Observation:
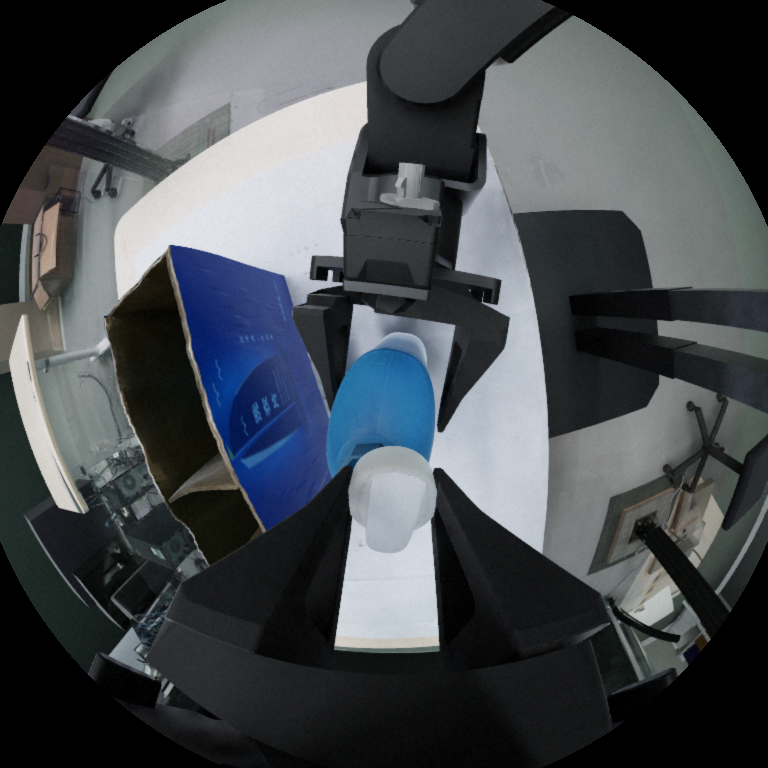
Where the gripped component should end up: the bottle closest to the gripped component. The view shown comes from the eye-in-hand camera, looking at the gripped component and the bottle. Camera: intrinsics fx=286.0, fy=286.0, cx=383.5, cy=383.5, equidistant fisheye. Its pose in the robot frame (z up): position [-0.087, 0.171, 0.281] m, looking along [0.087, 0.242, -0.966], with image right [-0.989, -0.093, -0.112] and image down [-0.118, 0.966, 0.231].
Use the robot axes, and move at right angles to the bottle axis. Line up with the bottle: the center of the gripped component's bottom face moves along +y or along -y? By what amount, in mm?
4 mm +y
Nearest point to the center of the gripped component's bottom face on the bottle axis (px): (367, 485)
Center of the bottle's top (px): (368, 482)
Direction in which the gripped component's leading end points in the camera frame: [0.03, -0.30, 0.95]
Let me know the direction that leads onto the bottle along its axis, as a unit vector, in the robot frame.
[0.00, 0.00, -1.00]
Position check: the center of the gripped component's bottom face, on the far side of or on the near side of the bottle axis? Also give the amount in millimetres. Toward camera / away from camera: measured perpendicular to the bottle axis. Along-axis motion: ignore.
5 mm to the near side
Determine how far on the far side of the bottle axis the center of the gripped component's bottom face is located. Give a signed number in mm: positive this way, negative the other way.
-5
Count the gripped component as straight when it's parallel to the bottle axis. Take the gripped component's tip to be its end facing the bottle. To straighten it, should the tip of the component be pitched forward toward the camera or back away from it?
The tip should be pitched back away from the camera.
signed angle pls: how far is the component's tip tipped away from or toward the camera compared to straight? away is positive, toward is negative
-3°
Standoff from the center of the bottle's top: 2 mm
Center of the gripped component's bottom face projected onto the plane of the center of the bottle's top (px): (393, 477)
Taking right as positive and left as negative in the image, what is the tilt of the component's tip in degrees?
-5°
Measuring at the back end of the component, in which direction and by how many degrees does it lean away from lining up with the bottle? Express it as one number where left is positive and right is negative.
-5°
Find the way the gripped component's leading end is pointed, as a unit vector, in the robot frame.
[0.09, -0.06, -0.99]
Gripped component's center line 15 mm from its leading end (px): (392, 505)
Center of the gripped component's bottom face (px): (392, 480)
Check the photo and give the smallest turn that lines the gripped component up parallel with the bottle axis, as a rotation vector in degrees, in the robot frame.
[4, 5, 0]
